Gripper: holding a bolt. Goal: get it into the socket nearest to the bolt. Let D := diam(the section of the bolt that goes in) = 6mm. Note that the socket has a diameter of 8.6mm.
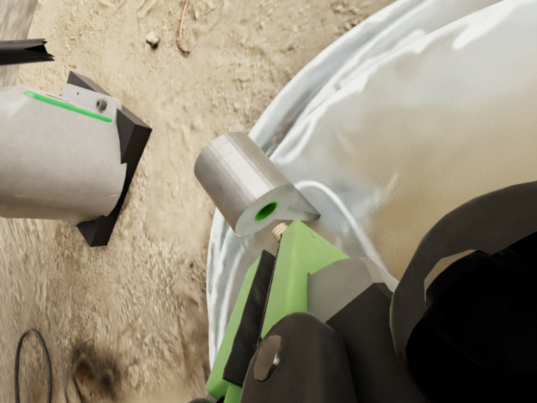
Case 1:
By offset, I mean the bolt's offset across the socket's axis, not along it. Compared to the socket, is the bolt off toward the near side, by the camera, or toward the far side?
Toward the near side, 4.3 mm.
